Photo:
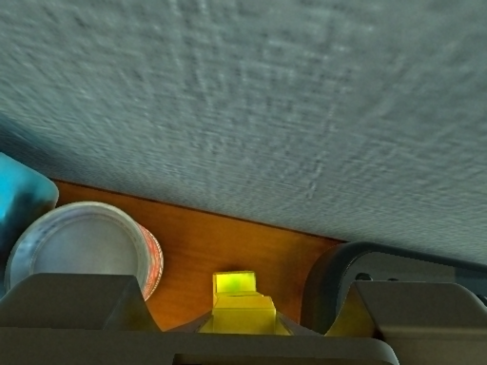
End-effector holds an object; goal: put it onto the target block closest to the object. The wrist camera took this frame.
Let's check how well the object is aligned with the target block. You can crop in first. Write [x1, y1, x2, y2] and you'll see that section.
[190, 235, 320, 365]
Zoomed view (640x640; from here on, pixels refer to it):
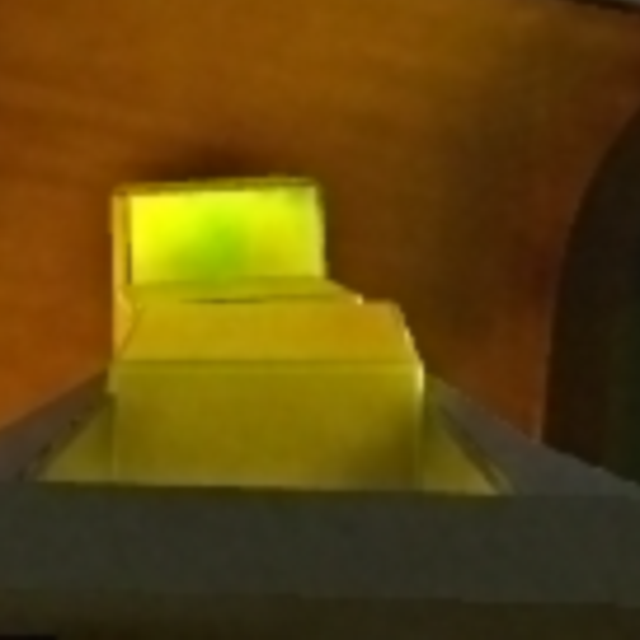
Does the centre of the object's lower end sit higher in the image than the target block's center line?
yes
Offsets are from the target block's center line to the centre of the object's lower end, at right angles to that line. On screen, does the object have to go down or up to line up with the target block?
Down
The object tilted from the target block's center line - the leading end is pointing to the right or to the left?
right
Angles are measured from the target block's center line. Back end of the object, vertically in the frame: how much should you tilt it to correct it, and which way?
5°, up
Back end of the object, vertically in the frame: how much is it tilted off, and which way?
5°, down
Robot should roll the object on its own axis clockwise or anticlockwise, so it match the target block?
anticlockwise
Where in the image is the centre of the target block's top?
(253, 433)
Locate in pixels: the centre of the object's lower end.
(270, 435)
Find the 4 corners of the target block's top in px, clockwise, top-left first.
(129, 304), (362, 288), (380, 564), (136, 589)
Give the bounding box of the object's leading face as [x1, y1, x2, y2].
[133, 299, 406, 576]
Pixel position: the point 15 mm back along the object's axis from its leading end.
(268, 478)
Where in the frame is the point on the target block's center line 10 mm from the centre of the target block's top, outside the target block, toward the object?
(267, 450)
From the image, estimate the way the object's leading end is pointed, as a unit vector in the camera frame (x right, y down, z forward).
[0.01, 0.19, 0.98]
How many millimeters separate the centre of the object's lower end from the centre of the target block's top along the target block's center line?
Can't tell exactly when looking along the axis: roughly 4 to 24 mm. A side view would settle it.
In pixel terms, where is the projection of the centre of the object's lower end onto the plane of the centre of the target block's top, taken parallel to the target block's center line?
(250, 413)
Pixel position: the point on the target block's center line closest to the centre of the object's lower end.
(273, 458)
